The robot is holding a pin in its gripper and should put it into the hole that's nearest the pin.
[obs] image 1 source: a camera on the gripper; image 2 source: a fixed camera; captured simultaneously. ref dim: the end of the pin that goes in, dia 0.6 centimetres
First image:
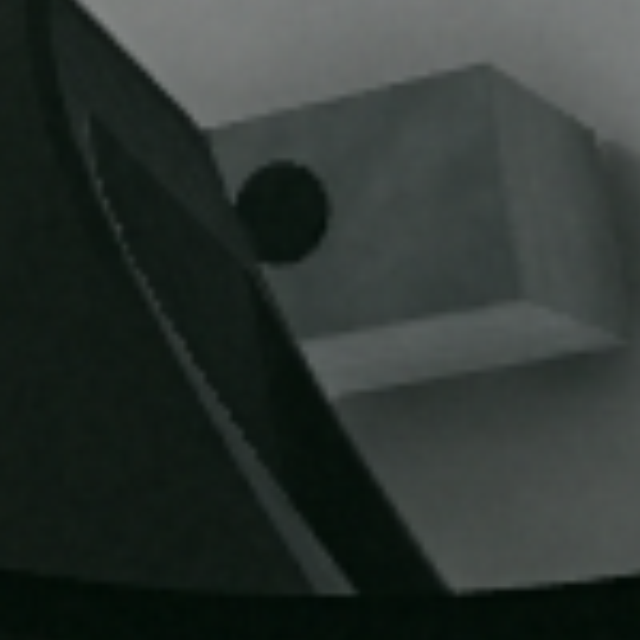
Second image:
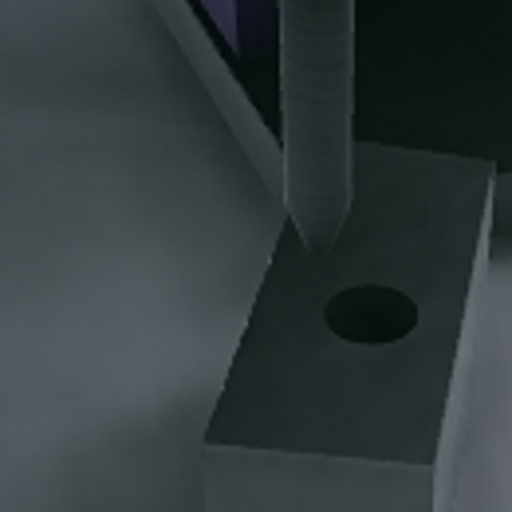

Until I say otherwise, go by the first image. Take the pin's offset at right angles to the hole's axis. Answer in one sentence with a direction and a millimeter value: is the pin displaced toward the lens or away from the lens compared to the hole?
It is displaced 2 mm toward the lens.

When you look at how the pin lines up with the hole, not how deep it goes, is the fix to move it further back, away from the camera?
Yes

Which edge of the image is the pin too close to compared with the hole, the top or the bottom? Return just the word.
bottom

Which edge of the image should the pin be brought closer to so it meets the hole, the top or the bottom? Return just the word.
top
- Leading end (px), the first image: [251, 258]
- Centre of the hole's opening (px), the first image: [280, 213]
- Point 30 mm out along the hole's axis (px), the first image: [125, 154]
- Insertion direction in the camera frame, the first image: [0.48, 0.23, 0.84]
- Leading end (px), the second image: [318, 249]
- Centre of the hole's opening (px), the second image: [371, 314]
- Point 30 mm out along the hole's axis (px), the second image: [372, 69]
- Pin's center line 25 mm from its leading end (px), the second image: [316, 33]
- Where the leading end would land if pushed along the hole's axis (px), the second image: [320, 307]
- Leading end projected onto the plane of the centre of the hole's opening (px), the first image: [288, 270]
